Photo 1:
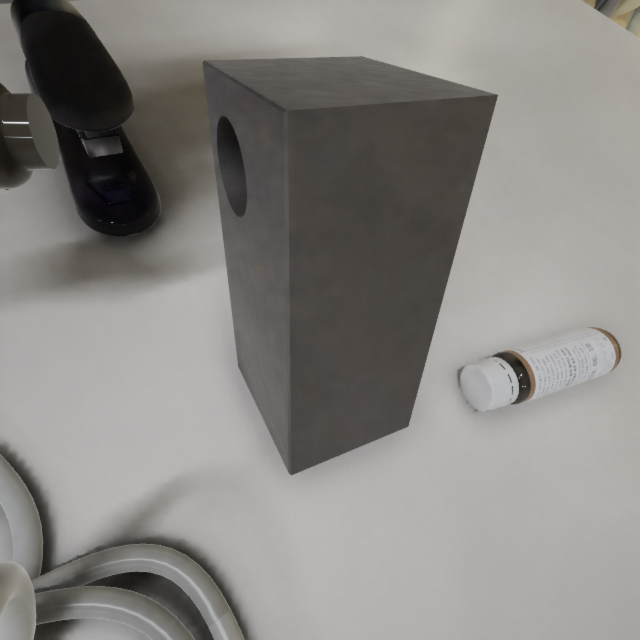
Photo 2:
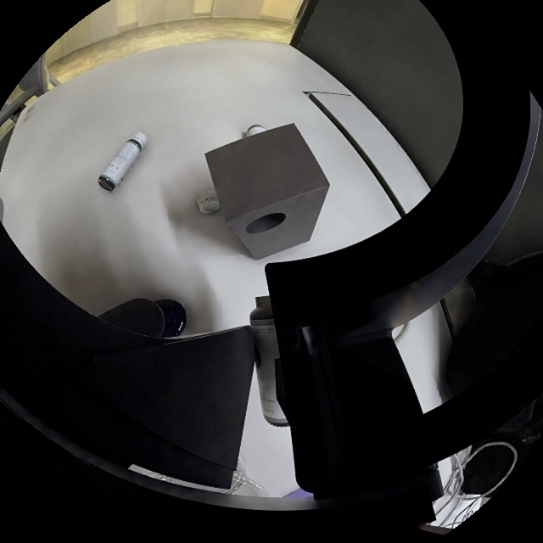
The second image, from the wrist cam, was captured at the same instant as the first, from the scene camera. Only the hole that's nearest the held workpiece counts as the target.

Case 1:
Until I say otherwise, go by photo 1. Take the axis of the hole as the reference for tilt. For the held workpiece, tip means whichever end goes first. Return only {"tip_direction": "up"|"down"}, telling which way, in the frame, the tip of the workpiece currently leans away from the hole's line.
{"tip_direction": "down"}

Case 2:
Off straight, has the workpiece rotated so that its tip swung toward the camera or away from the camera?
Toward the camera

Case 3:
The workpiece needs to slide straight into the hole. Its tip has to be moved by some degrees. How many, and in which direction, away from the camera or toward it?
13 degrees, away from the camera.

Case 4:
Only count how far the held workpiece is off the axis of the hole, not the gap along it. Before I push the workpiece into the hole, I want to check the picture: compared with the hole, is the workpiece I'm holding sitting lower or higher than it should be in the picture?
higher

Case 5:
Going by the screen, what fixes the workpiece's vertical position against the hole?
Bring it lower

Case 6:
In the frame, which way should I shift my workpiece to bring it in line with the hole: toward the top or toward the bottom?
bottom

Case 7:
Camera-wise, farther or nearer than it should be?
Farther

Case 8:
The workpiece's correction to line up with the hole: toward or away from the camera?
Toward

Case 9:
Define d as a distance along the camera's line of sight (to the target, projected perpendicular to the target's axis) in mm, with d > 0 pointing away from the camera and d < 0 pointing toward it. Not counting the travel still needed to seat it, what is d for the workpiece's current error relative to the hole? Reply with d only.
7.8
